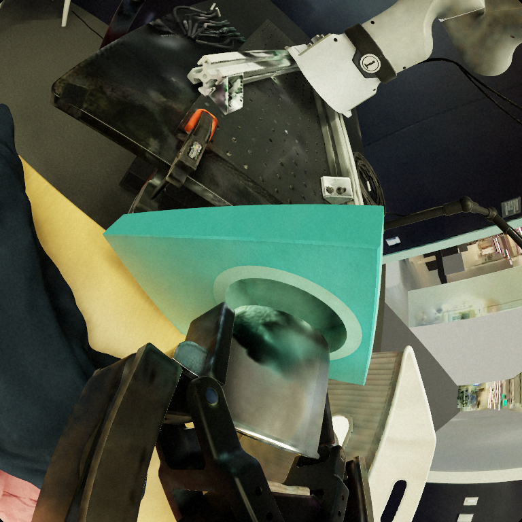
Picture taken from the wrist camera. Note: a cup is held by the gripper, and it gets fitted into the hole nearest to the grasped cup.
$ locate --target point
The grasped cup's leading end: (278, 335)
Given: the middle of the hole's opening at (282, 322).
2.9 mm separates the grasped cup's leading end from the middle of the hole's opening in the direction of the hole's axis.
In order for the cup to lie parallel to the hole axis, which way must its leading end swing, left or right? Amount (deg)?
1 degree right

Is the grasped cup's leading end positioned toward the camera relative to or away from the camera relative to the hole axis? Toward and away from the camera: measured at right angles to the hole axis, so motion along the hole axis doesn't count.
Away

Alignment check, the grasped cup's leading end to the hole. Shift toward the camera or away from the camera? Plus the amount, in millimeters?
10 mm toward
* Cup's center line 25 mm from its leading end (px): (261, 375)
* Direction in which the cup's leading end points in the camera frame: [0.38, -0.69, 0.61]
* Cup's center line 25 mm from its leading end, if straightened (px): (259, 375)
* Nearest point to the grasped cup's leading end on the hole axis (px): (280, 327)
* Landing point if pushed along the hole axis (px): (280, 330)
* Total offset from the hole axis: 10 mm
